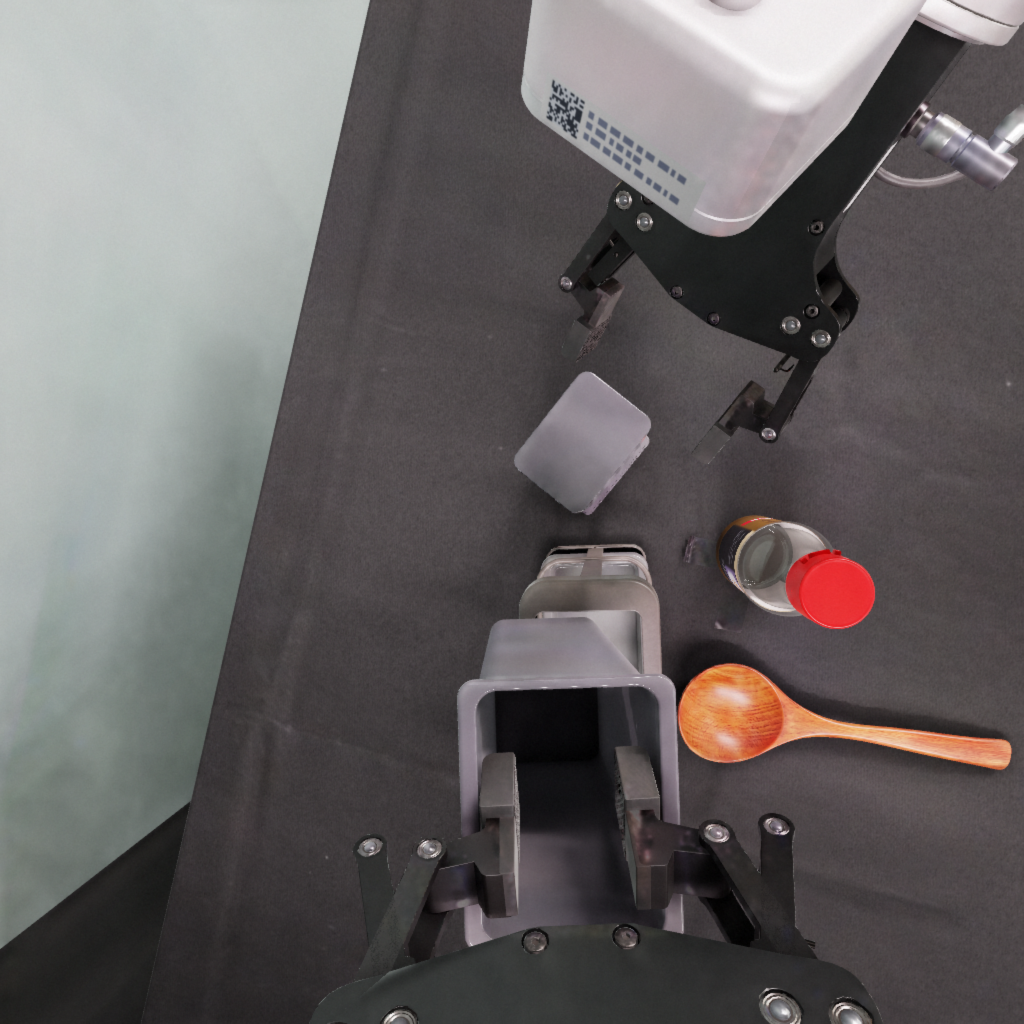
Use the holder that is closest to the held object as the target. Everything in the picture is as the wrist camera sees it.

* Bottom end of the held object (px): (545, 690)
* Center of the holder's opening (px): (590, 683)
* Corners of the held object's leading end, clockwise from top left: (489, 619), (596, 616), (601, 761), (494, 765)
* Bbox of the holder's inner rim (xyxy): [533, 610, 647, 755]
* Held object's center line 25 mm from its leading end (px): (549, 706)
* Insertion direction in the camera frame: [0.14, -0.04, 0.99]
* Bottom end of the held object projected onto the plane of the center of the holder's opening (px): (550, 676)
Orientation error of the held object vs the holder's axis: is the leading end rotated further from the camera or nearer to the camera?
Further
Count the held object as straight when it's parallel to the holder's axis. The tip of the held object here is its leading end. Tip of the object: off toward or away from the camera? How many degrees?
Away, 5°
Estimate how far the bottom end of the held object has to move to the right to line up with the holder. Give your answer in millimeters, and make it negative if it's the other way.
17.2
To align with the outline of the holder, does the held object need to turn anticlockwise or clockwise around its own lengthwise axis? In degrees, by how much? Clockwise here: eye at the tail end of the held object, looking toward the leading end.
0°
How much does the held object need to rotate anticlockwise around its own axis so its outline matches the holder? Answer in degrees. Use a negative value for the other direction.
0
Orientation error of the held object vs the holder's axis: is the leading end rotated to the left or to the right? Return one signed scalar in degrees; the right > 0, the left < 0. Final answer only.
-7
